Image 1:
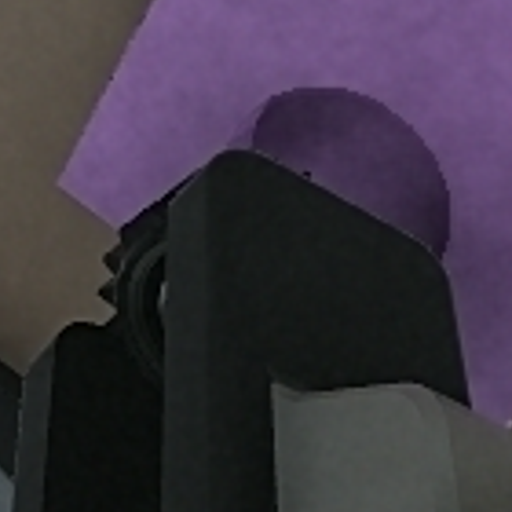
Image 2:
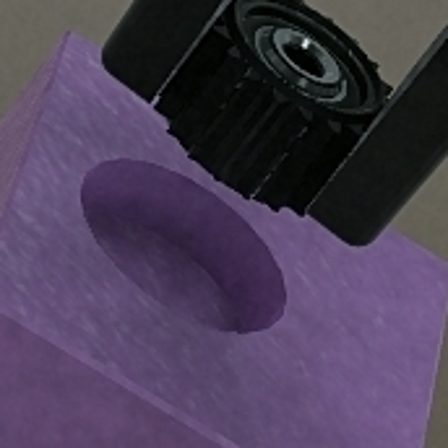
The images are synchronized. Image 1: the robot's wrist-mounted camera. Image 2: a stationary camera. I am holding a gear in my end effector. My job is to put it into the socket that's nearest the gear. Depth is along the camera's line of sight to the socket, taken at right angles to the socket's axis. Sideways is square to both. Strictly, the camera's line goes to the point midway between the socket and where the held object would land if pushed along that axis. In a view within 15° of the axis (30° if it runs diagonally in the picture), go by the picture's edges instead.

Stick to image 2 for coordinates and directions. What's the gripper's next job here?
Move the gear 0.002 m right. Then slide it straight in.
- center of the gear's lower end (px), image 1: [269, 267]
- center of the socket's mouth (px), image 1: [331, 204]
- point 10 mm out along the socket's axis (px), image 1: [288, 249]
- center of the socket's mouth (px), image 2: [184, 244]
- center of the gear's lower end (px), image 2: [239, 144]
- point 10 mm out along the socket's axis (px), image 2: [242, 167]
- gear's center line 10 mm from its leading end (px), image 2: [300, 64]
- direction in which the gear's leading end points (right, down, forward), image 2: [-0.54, 0.72, 0.43]
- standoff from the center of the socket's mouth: 0.012 m
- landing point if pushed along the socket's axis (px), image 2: [170, 234]
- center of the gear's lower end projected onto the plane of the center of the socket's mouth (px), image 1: [320, 214]
